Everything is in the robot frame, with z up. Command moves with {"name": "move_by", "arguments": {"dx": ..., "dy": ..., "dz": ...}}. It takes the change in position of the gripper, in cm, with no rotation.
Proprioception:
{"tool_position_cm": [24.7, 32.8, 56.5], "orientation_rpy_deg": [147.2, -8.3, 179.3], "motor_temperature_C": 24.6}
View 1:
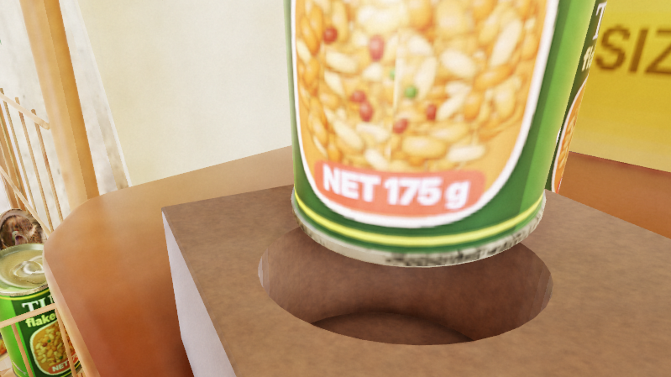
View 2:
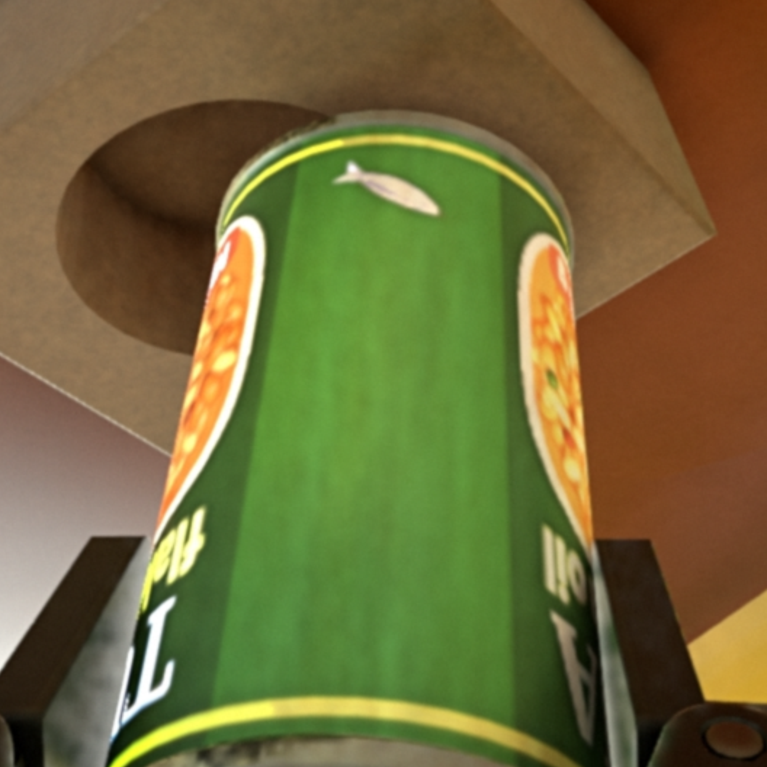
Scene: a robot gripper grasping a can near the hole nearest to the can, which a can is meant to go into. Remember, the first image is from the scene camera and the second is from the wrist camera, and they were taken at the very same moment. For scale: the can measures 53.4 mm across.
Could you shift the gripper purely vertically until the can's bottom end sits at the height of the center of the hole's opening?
{"name": "move_by", "arguments": {"dx": 0.0, "dy": 0.0, "dz": -0.5}}
